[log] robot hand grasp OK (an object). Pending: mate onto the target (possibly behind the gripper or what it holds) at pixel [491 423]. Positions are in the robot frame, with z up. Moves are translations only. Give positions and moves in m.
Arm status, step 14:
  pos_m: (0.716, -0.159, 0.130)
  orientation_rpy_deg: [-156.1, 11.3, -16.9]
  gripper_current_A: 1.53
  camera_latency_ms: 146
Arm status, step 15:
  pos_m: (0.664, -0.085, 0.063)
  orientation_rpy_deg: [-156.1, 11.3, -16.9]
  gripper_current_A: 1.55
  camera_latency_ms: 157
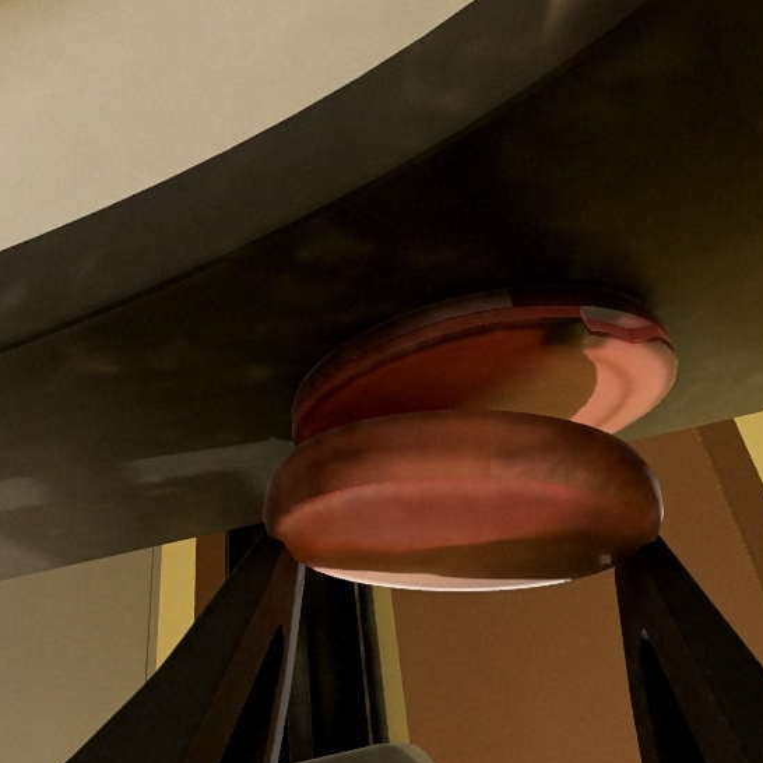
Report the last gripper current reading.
1.55 A
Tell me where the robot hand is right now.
(0.664, -0.085, 0.063)
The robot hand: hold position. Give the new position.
(0.664, -0.085, 0.063)
